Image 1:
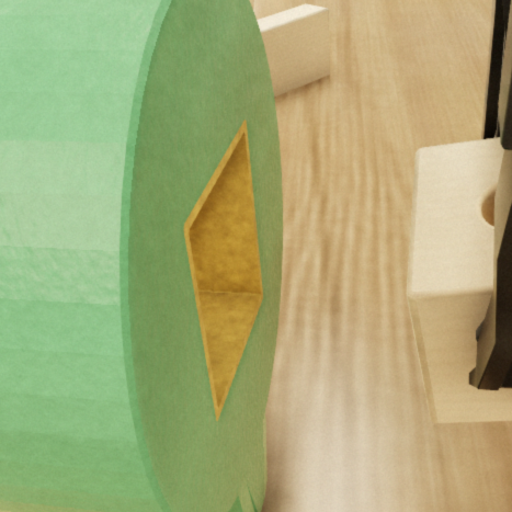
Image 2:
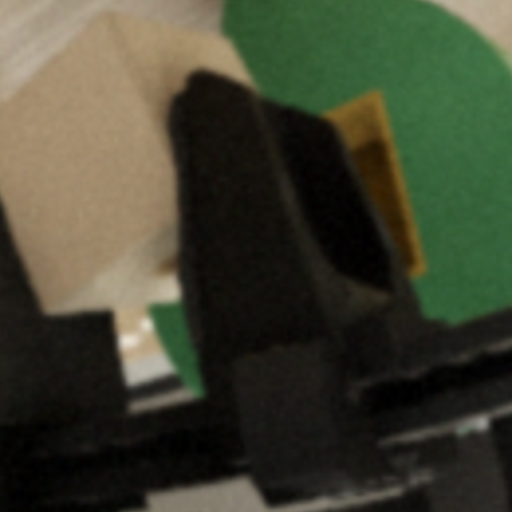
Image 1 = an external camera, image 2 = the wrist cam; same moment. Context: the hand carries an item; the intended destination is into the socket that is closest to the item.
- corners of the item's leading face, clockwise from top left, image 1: (413, 146), (433, 284), (429, 425), (405, 297)
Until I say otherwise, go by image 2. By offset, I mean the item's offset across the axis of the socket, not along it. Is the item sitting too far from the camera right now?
Yes
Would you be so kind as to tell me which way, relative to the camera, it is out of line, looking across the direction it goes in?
Away from the camera
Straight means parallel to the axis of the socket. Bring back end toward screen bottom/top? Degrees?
Toward screen top, 8°
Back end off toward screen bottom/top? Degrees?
Toward screen bottom, 8°
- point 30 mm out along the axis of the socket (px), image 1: (423, 278)
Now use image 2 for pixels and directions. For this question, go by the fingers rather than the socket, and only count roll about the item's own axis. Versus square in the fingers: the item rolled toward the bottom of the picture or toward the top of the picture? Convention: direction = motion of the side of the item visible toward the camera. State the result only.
up
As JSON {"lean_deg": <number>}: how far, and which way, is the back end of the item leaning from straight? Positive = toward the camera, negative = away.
{"lean_deg": 5}
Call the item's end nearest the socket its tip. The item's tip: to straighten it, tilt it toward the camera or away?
Toward, by 5°.
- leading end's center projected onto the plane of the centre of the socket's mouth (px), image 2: (308, 200)
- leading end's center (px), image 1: (421, 289)
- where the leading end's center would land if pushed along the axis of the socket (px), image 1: (234, 279)
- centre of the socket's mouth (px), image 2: (316, 212)
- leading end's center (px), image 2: (203, 172)
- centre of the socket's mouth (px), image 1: (231, 269)
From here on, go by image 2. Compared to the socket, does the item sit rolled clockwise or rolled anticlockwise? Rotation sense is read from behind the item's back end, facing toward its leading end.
anticlockwise
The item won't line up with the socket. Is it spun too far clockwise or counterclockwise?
It's spun 13° too far counterclockwise.
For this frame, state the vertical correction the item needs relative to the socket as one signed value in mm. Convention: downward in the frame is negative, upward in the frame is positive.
-2 mm
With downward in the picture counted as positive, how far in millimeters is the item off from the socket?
-2 mm
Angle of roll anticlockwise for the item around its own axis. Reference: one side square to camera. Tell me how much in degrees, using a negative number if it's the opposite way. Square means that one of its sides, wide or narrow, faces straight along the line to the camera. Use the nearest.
34
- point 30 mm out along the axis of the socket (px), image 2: (210, 186)
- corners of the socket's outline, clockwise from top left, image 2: (229, 163), (374, 99), (417, 267), (258, 320)
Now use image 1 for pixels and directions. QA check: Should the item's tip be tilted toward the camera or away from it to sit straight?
The tip should be tilted 5° toward the camera.
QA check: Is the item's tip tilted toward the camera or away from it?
The tip is tilted 5° away from the camera.
